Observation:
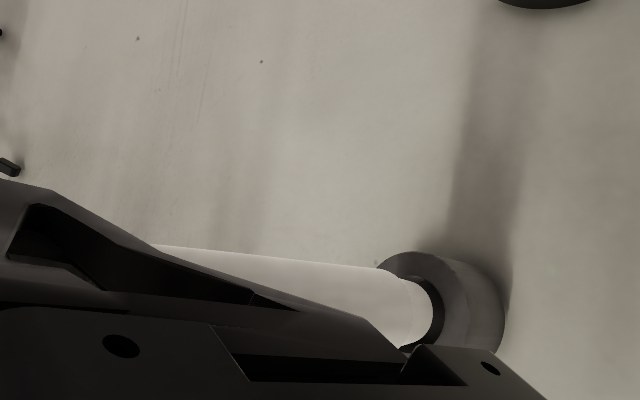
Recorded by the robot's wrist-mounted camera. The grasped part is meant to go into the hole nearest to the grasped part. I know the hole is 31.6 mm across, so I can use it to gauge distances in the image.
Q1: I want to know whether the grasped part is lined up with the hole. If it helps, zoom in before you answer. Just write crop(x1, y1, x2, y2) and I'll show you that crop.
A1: crop(320, 180, 540, 400)
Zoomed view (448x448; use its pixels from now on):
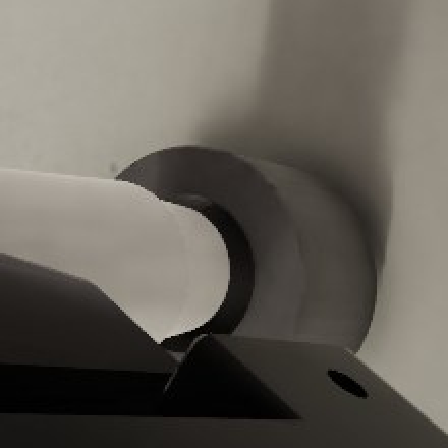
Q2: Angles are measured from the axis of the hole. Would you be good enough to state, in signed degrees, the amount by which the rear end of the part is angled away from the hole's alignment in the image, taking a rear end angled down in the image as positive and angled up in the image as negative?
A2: +3°
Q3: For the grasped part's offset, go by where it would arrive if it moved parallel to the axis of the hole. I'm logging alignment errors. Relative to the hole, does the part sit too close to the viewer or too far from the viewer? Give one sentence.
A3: It sits too close to the viewer.
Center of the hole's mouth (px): (183, 272)
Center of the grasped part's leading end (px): (175, 268)
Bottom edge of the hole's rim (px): (177, 352)
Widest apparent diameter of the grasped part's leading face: 128 px
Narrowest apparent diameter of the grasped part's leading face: 110 px
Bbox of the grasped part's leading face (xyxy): [121, 205, 232, 332]
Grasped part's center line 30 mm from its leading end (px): (90, 269)
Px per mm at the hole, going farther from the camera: 4.4
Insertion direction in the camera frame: [0.60, 0.19, 0.78]
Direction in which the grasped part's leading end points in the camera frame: [0.60, 0.13, 0.79]
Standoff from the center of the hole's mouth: 13.5 mm
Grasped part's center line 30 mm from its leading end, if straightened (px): (90, 259)
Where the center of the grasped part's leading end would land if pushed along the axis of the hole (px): (208, 271)
